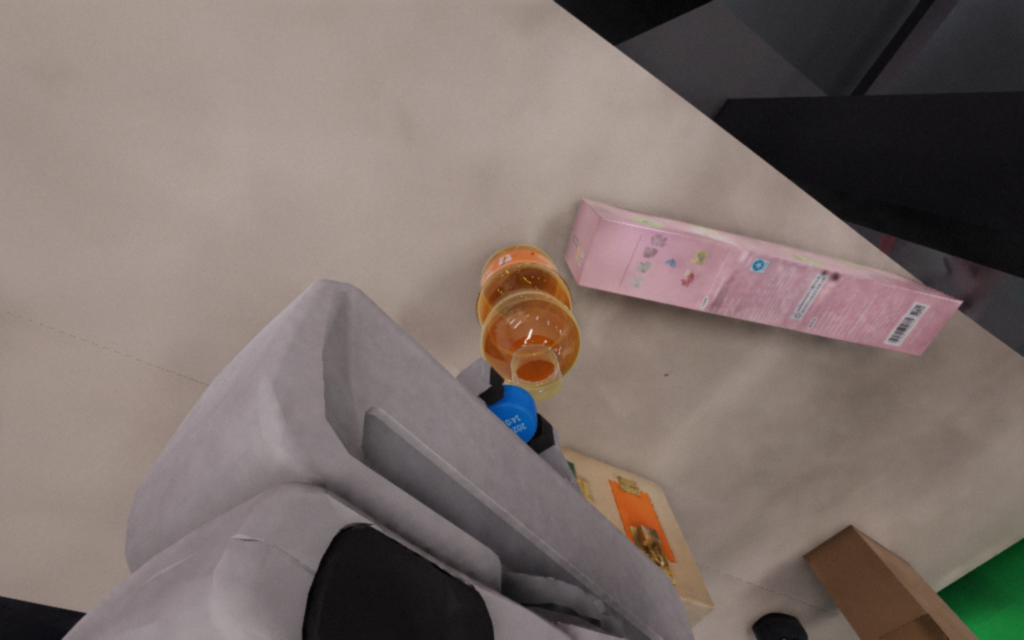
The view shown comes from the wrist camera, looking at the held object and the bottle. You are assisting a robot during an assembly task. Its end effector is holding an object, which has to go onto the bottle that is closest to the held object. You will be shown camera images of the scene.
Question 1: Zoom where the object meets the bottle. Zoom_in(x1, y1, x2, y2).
zoom_in(430, 290, 600, 460)
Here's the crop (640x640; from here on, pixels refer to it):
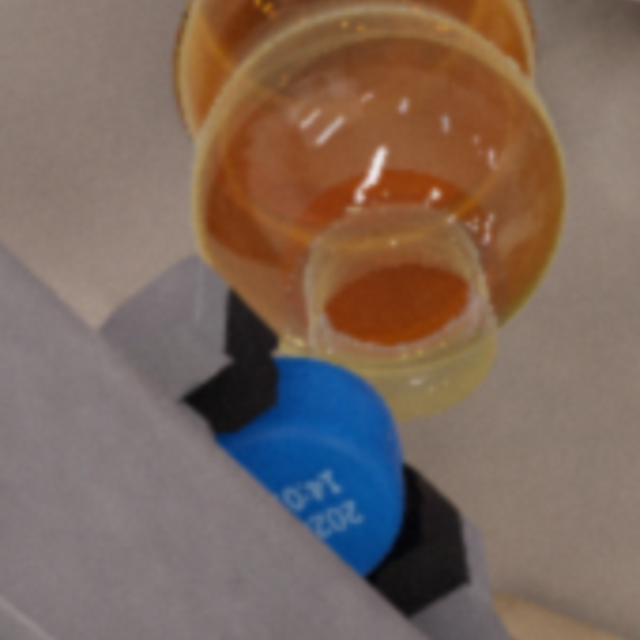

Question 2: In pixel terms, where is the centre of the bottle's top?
(400, 319)

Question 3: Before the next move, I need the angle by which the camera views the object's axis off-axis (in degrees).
38°

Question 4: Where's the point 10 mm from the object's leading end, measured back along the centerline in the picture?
(290, 496)

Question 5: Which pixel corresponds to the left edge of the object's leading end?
(179, 456)

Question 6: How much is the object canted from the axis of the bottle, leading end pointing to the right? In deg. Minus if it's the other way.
1

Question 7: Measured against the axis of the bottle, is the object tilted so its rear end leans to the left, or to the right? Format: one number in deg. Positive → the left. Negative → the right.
1

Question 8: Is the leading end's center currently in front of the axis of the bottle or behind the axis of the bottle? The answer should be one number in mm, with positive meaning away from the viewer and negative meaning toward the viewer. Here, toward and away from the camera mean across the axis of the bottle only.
2.6

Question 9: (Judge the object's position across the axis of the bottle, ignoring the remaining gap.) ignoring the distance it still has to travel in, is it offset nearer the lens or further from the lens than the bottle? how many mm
further from the lens, 2.6 mm

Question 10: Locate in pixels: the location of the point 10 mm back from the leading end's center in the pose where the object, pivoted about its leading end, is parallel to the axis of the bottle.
(291, 496)

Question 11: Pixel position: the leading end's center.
(288, 444)

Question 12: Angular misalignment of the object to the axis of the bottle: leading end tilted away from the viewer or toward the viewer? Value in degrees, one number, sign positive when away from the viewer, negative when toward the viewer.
0

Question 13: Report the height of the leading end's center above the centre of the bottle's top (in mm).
21.0 mm

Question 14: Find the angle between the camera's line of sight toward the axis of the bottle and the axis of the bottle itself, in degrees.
35°

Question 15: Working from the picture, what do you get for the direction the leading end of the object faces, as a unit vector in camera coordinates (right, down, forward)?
[-0.03, -0.44, 0.90]

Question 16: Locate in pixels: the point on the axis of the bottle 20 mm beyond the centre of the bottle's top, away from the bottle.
(416, 408)

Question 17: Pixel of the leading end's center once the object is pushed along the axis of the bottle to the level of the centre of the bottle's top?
(282, 349)
